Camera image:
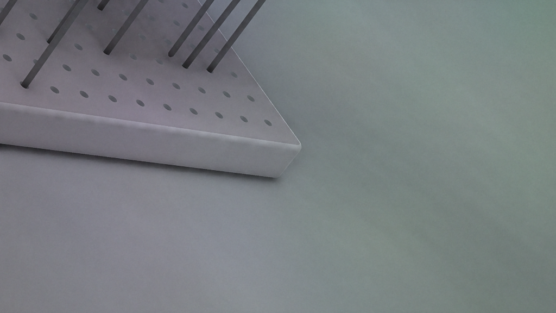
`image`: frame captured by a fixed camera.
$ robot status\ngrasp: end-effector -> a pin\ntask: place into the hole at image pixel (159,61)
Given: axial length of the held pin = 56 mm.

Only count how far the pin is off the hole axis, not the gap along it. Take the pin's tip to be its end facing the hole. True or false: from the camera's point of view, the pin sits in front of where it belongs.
False
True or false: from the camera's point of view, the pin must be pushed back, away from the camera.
False
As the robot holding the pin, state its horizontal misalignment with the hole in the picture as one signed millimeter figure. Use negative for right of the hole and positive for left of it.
-1.4 mm
